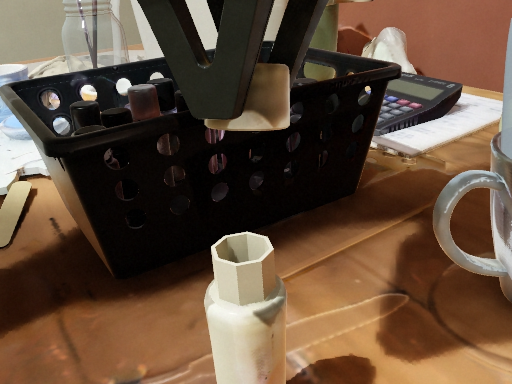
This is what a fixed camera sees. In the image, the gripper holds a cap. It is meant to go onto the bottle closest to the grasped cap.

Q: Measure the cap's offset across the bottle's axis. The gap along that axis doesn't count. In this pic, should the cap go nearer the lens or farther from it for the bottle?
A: Nearer
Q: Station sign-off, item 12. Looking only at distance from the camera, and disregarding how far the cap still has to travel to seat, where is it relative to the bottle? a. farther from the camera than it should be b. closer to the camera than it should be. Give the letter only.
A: a
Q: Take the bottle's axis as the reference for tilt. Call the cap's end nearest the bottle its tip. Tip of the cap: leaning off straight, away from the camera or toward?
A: Toward
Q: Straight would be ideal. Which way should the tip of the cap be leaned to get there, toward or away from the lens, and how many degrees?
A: Away from the lens, 14°
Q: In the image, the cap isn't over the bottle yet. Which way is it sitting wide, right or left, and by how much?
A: Right, 4.9 mm
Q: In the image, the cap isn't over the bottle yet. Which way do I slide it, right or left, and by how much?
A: Left, 4.9 mm
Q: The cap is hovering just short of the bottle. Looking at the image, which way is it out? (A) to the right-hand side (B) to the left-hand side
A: A
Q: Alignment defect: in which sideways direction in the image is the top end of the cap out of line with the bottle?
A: Right
